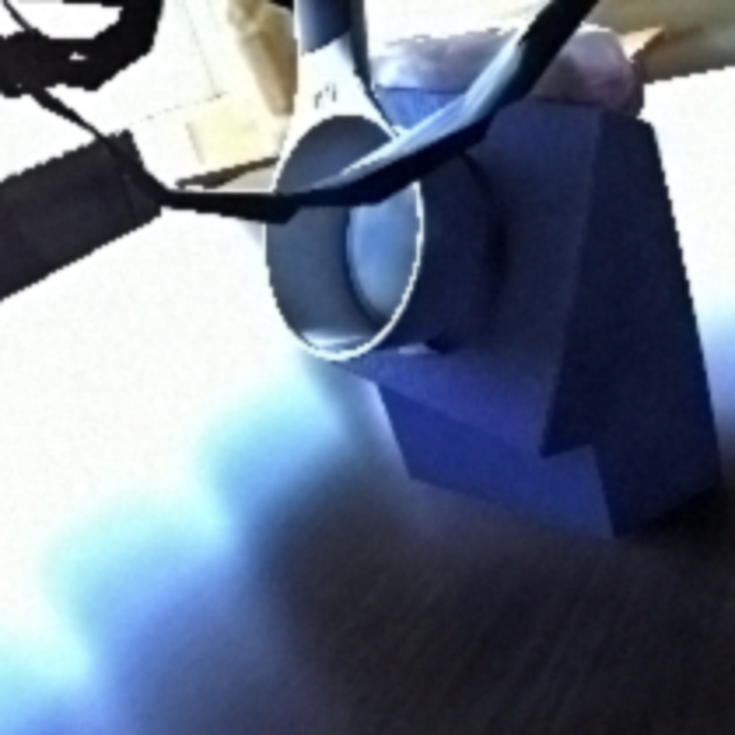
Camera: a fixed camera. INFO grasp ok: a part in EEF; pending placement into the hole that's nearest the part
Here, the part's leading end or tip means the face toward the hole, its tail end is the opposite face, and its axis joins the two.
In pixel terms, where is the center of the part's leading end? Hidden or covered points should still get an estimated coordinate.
(409, 239)

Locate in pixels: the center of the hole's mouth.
(421, 248)

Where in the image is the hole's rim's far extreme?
(349, 246)

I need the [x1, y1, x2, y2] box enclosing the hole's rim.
[349, 139, 507, 358]

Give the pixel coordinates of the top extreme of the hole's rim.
(423, 139)

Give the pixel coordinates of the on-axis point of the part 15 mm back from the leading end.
(364, 236)

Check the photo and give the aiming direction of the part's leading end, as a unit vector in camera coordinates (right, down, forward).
[0.75, 0.06, 0.66]

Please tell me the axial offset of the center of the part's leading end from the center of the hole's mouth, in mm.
2.2

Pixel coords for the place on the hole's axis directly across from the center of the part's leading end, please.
(415, 248)

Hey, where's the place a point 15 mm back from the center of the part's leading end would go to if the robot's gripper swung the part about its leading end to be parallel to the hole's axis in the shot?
(365, 238)

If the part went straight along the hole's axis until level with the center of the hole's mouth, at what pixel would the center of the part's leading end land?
(415, 239)

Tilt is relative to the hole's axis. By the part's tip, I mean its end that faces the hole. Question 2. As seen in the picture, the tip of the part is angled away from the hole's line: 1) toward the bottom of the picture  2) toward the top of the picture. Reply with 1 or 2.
1

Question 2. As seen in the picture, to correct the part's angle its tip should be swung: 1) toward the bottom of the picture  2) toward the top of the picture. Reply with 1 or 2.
2

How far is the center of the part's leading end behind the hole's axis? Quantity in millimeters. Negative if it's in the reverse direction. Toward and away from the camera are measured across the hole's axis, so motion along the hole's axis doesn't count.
+2.1

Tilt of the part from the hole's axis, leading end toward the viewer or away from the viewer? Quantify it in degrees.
1.1° toward
